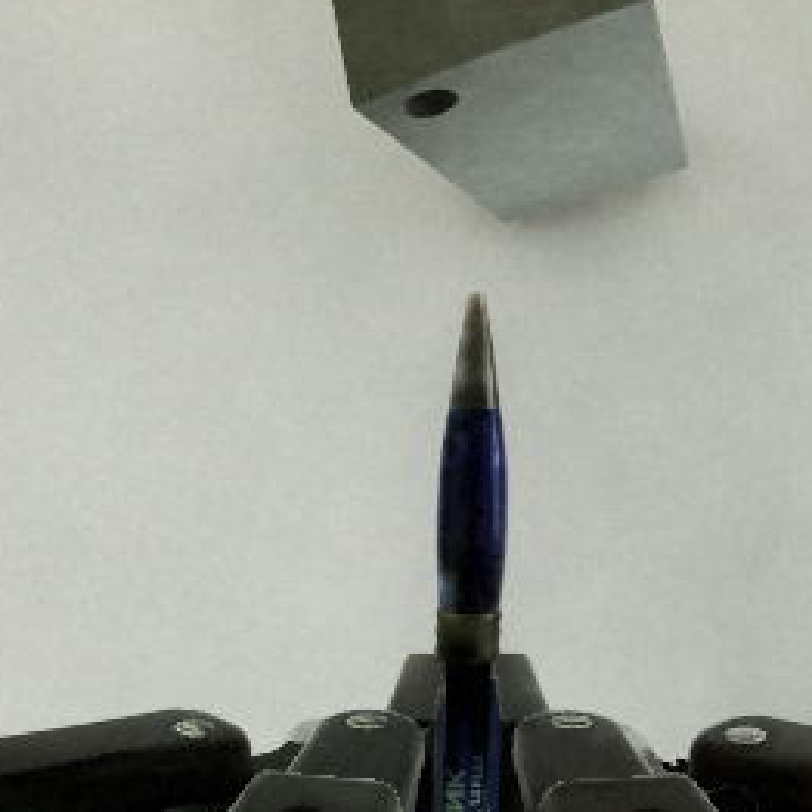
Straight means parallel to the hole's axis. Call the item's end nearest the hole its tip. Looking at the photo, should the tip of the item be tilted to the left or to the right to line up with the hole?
To the left.
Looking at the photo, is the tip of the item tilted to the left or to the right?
To the right.
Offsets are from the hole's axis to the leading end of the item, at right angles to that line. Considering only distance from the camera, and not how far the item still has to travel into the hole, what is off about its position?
It is too far from the camera
